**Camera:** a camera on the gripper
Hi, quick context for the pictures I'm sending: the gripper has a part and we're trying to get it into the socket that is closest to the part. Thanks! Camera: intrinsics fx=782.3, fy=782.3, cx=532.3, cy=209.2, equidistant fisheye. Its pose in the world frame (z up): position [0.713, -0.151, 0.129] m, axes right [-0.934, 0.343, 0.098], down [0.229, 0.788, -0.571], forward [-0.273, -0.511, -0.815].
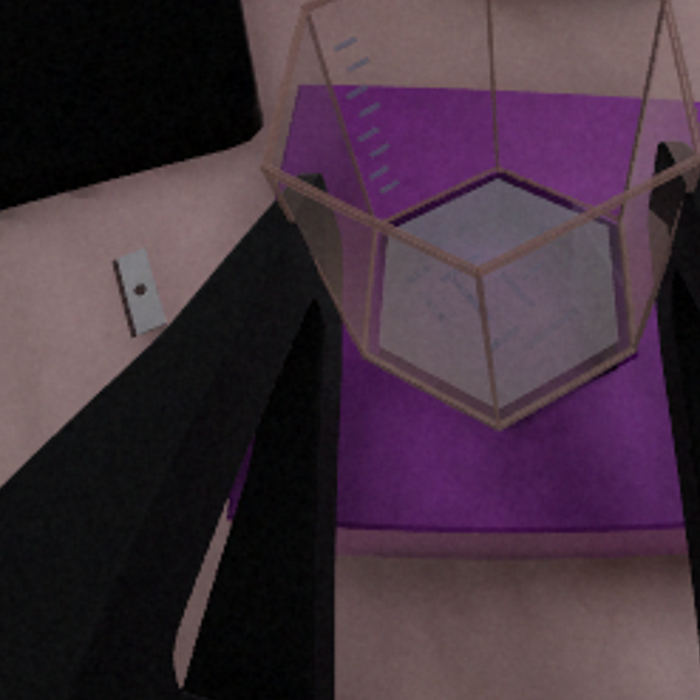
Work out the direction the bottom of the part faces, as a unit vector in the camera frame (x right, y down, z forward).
[0.00, 0.58, 0.81]
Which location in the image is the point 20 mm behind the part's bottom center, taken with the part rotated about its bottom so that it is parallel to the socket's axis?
[508, 208]
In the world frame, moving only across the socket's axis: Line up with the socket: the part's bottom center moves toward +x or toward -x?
-x
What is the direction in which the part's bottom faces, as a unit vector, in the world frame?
[-0.09, 0.05, -0.99]
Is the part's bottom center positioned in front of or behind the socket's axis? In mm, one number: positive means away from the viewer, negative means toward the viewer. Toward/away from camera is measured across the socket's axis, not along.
-4
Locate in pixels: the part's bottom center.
[498, 288]
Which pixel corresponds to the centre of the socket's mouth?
[505, 287]
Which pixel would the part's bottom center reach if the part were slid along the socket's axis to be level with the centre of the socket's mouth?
[495, 308]
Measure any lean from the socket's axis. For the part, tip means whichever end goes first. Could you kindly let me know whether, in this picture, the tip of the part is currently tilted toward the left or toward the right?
The tip is tilted toward the right.
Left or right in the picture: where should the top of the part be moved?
Right
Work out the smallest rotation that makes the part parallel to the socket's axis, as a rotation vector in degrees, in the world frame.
[-3, -5, 0]
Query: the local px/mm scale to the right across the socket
6.5
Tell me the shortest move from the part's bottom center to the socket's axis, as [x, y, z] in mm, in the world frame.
[-2.6, -3.1, 0.0]
